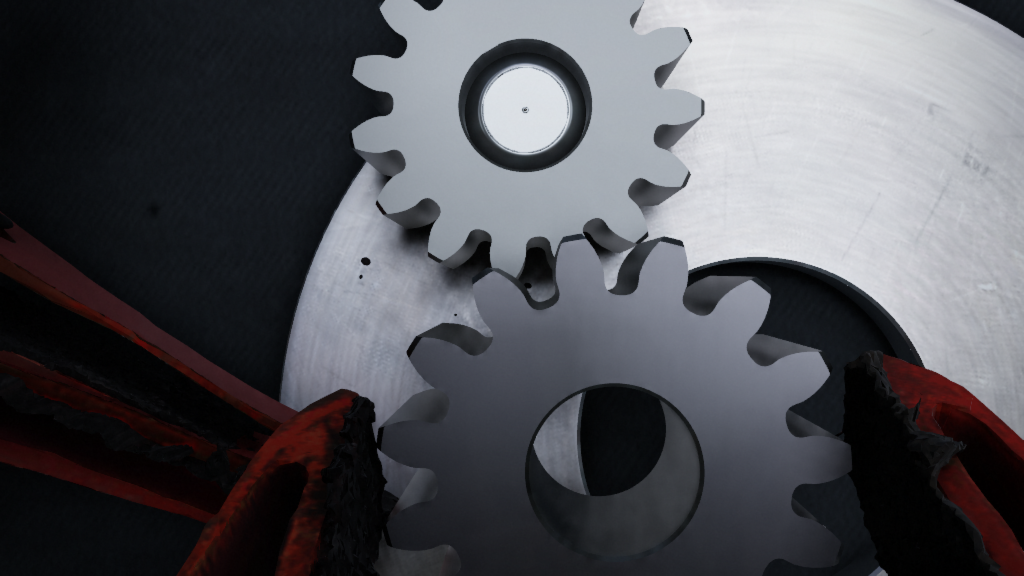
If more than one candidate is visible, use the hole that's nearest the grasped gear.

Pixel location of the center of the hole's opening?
(757, 437)
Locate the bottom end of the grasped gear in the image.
(598, 428)
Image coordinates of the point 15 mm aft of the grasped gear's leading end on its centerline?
(606, 452)
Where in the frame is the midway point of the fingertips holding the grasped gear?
(606, 436)
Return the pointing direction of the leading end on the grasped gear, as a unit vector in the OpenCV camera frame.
[0.03, -0.02, 1.00]
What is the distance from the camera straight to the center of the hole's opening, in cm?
15.1 cm
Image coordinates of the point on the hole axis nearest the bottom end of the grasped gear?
(819, 474)
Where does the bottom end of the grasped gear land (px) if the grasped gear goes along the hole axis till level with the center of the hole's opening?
(582, 401)
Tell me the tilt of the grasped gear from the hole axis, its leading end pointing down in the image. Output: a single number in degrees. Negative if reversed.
-1.4
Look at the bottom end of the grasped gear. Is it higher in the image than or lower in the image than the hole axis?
higher
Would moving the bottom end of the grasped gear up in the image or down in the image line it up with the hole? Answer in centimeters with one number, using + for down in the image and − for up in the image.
0.51
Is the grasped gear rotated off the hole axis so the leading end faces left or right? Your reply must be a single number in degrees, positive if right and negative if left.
1.1
